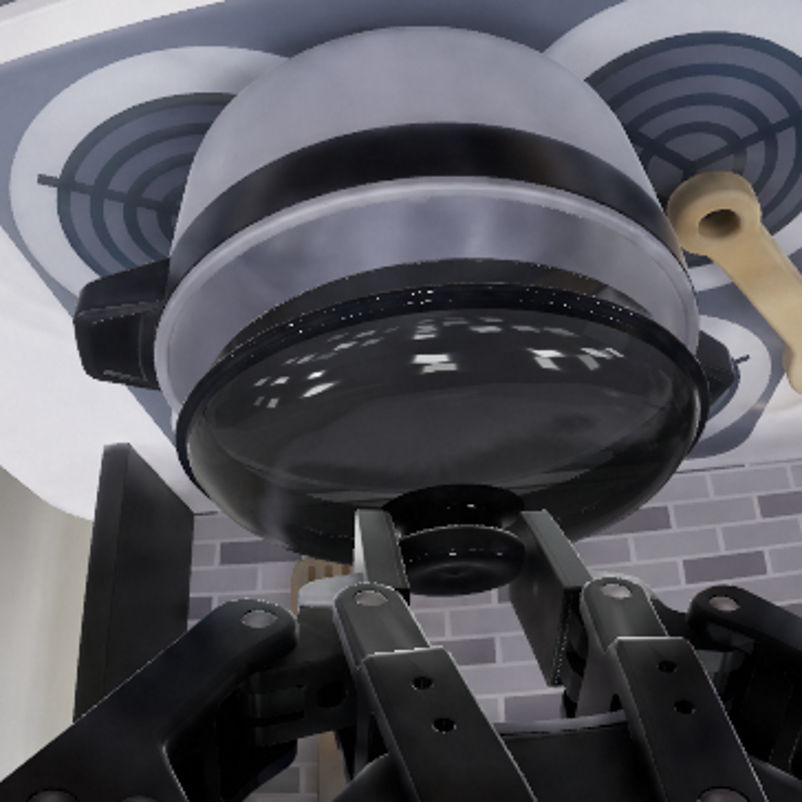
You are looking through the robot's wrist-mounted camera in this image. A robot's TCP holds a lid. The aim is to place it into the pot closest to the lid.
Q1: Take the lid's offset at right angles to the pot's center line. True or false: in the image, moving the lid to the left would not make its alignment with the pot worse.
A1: True
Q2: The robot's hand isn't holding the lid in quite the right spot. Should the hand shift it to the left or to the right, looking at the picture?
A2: It should shift it to the left.
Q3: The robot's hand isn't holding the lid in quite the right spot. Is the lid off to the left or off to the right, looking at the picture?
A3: It's off to the right.
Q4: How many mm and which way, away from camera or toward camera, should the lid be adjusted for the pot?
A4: 5.9 mm toward the camera.
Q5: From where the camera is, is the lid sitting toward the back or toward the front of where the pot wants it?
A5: back
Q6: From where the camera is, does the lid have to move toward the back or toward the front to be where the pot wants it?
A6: front
